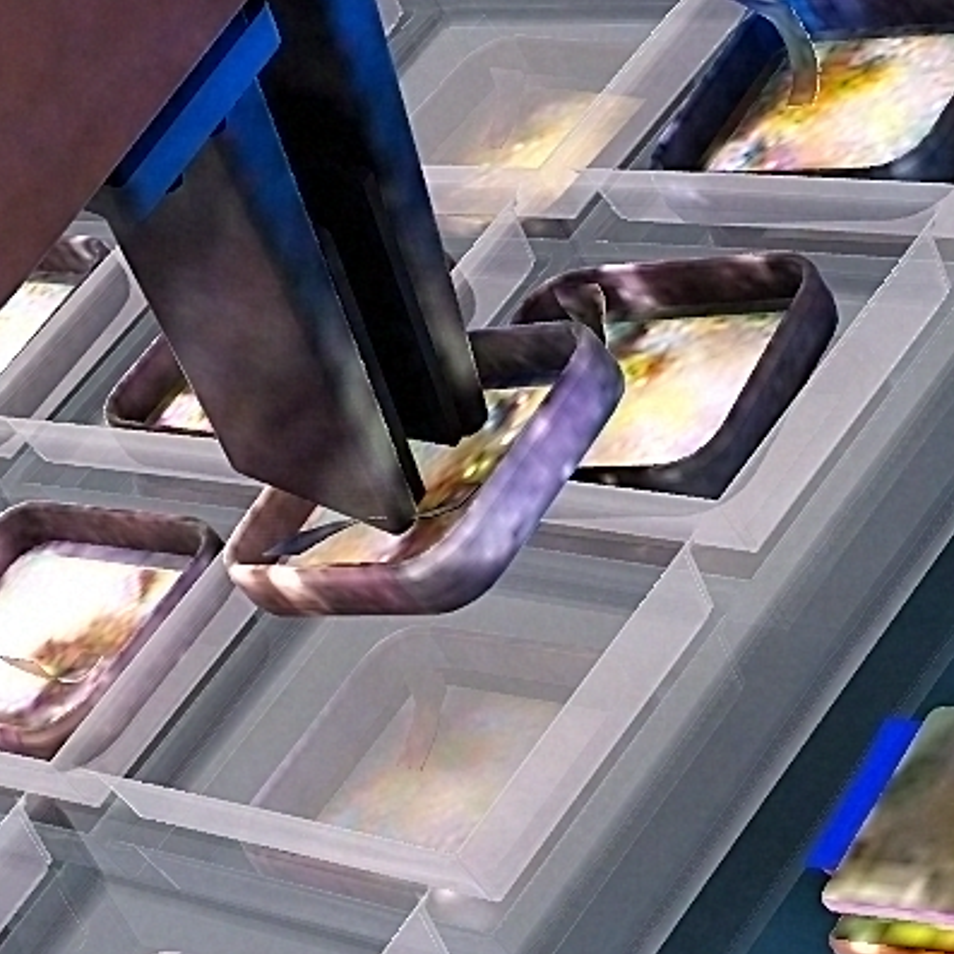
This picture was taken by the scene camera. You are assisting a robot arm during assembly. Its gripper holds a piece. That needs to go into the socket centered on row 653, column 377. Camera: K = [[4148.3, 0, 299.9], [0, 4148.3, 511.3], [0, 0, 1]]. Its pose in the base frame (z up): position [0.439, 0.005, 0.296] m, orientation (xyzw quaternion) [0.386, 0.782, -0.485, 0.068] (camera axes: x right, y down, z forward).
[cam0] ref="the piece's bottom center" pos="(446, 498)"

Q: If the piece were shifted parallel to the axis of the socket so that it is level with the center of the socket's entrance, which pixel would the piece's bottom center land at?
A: (471, 536)
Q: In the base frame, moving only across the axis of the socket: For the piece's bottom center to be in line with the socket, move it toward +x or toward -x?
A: +x
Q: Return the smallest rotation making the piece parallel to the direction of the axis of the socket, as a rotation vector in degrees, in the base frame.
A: [-8, -5, 0]
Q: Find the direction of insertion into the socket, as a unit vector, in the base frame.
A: [0.00, 0.00, -1.00]
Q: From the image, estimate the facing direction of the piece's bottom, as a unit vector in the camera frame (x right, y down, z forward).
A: [0.61, 0.67, 0.42]
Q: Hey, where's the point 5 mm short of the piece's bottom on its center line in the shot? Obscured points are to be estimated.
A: (421, 470)
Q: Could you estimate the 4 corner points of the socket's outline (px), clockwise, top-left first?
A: (313, 481), (694, 530), (453, 852), (78, 769)
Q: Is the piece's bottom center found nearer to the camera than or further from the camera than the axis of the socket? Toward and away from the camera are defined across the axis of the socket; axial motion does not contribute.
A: Further
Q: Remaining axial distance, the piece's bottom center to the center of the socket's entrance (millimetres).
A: 6 mm
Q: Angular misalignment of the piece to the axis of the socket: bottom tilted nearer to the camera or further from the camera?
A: Nearer
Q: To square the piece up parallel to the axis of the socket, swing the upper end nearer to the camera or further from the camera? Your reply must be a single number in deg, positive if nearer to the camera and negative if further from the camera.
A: 6
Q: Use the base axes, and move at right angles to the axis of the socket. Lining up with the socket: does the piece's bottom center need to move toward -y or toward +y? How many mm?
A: 4 mm +y
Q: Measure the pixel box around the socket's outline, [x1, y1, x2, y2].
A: [78, 481, 694, 852]
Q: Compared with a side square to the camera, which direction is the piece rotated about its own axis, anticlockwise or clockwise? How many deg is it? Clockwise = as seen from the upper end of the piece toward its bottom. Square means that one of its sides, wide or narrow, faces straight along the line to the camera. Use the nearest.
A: 28° anticlockwise
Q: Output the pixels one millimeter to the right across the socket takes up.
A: 8.5
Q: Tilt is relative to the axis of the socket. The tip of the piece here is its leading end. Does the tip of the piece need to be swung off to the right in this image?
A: No.
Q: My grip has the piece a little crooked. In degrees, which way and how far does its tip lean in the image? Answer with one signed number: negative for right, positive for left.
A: -8°
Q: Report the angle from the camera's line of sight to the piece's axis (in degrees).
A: 64
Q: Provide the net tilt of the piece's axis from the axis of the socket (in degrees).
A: 10
